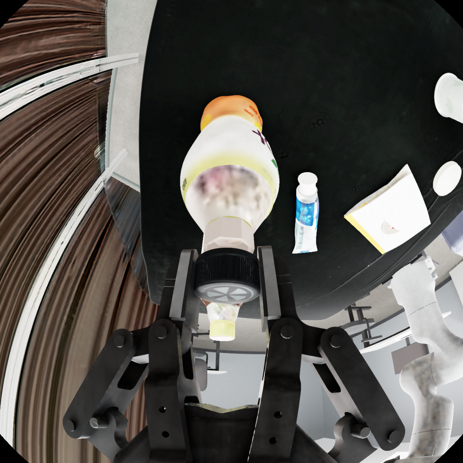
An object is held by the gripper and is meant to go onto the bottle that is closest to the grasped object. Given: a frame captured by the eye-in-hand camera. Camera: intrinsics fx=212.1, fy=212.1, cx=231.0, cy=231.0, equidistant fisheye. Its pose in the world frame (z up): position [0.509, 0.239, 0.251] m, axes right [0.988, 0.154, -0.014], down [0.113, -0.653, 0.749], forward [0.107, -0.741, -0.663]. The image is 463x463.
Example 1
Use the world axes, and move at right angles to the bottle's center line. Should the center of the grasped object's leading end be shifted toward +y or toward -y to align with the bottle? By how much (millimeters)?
+y, 6.1 mm
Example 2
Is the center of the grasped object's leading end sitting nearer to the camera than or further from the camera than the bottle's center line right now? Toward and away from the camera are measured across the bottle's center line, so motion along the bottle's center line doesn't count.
Further
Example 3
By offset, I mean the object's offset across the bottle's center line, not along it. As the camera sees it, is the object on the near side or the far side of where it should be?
the far side
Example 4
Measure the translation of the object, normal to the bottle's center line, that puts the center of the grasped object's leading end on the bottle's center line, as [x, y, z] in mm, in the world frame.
[-0.6, 6.1, 0.0]
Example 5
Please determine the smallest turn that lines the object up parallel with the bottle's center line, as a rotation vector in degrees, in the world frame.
[-4, -1, 0]
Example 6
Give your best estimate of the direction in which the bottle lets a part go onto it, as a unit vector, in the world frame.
[0.00, 0.00, -1.00]
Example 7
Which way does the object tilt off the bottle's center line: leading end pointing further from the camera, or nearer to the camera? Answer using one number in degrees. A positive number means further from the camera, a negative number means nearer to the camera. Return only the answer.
-4
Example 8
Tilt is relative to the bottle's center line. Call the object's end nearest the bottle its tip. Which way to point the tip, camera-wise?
Away from the camera.
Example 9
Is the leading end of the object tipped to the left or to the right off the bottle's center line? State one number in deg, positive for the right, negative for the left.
0
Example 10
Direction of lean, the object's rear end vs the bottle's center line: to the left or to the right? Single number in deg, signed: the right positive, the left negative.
0
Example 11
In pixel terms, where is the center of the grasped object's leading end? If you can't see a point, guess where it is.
(227, 264)
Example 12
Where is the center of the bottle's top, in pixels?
(228, 253)
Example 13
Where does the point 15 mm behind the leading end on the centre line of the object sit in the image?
(227, 292)
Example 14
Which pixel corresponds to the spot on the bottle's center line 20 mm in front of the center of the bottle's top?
(227, 290)
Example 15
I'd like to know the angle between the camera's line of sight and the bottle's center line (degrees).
54 degrees
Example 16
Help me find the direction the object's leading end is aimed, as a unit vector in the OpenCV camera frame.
[0.01, -0.80, 0.61]
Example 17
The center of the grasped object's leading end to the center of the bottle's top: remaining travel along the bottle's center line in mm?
2.6 mm
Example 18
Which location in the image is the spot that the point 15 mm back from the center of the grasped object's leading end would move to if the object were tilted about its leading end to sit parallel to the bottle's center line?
(226, 291)
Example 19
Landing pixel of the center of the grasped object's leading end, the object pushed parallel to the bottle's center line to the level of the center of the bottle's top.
(227, 260)
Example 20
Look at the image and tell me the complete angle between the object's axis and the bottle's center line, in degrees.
4 degrees
